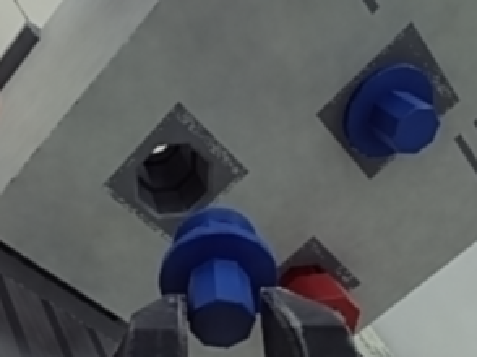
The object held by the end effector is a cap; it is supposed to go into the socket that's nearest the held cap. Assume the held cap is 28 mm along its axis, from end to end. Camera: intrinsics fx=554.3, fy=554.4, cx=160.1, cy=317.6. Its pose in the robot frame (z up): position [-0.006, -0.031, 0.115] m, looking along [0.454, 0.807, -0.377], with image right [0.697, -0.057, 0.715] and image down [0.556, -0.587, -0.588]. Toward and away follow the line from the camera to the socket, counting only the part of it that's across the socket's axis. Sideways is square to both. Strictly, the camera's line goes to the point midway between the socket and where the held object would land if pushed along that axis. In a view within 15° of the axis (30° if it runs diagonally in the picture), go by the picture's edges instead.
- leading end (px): (214, 240)
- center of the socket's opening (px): (174, 181)
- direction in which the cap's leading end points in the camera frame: [0.02, -0.64, 0.77]
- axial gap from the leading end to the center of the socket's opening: 32.0 mm
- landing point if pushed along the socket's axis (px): (183, 179)
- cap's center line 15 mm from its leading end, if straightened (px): (233, 278)
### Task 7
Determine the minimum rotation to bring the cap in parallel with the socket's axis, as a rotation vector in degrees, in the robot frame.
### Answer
[-9, -1, 6]
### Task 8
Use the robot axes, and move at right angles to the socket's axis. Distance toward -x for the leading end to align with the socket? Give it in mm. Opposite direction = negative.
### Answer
1.3
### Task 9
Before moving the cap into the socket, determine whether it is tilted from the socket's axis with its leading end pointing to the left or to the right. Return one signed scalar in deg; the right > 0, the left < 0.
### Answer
11.0
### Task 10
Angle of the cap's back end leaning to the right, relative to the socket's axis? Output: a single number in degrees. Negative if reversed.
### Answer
-11.0
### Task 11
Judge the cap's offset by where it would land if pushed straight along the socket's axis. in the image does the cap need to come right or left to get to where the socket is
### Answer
left
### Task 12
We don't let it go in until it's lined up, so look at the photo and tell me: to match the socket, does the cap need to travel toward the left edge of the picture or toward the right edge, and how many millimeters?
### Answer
Toward the left edge, 2.4 mm
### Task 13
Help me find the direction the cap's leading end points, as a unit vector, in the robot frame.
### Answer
[0.01, 0.99, 0.10]
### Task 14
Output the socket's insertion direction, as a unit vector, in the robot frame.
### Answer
[-0.11, 0.99, -0.06]
